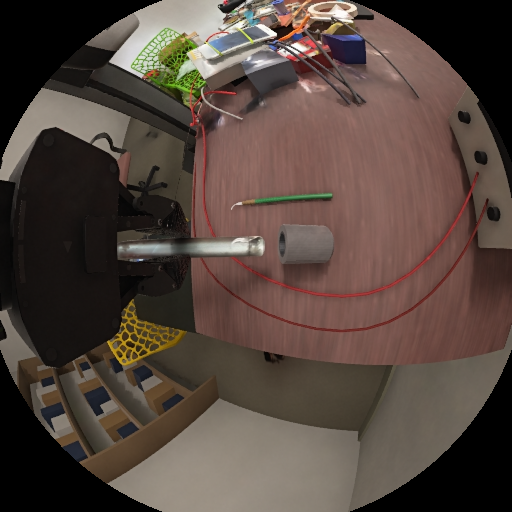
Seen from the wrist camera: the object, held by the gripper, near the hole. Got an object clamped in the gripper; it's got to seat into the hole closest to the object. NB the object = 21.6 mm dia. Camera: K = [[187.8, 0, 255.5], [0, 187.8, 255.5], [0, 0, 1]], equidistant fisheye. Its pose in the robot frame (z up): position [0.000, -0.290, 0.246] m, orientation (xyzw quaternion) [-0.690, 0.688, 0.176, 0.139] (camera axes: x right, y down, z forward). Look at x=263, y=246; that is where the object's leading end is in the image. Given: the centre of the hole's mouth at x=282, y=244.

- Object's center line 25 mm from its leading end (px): x=240, y=246
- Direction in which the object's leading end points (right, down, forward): [0.99, -0.02, 0.14]
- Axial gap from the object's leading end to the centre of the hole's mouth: 18.1 mm
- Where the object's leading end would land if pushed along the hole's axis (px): x=279, y=246

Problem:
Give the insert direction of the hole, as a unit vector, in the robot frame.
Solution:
[0.00, -0.84, -0.54]

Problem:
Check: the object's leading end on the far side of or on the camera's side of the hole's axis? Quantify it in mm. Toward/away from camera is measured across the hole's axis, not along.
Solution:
Hard to tell from this view: somewhere between 4.0 mm to the camera's side and 13.0 mm to the far side. A closer look or another angle would help.

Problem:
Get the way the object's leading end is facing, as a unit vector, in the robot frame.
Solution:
[0.01, -0.83, -0.56]

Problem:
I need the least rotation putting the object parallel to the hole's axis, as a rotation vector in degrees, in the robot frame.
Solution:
[-1, 0, 0]

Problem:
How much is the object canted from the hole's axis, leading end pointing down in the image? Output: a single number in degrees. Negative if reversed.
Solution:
0
